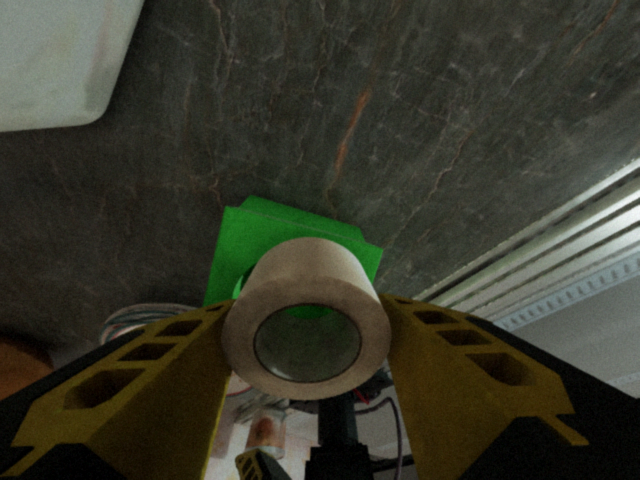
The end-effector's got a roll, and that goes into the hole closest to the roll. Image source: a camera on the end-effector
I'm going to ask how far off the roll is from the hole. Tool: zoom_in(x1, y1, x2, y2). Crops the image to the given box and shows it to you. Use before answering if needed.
zoom_in(150, 150, 400, 400)
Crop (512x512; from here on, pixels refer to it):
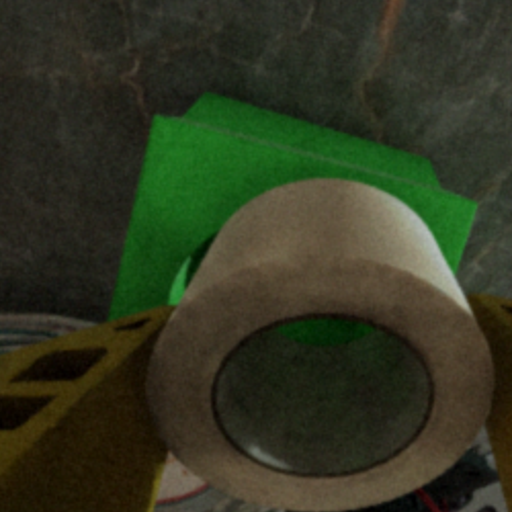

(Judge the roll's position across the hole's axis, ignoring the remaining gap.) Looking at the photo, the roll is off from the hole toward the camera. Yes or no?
Yes

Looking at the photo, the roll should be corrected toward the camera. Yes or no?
No

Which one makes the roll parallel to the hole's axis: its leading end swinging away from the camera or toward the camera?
Away

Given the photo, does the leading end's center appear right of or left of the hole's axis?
Right

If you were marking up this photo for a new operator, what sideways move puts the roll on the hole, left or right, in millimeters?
Left, 13.8 mm

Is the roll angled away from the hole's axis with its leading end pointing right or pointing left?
Right

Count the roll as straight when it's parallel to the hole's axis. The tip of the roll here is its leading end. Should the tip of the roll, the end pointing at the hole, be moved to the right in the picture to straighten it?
No

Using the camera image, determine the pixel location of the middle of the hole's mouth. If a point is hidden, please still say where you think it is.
(281, 317)

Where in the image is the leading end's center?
(326, 288)

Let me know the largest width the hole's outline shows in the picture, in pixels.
222

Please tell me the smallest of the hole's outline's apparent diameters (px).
200

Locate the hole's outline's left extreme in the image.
(167, 337)

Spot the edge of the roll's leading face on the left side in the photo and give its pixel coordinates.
(207, 297)

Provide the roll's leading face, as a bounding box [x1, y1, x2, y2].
[206, 177, 442, 377]

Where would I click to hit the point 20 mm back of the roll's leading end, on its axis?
(325, 341)

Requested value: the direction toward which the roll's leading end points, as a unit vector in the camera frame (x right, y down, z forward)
[-0.04, -0.36, 0.93]

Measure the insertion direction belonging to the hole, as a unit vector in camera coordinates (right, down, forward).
[-0.17, -0.15, 0.97]

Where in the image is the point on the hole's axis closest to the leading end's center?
(281, 338)

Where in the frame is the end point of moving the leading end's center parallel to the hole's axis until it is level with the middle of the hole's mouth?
(321, 272)
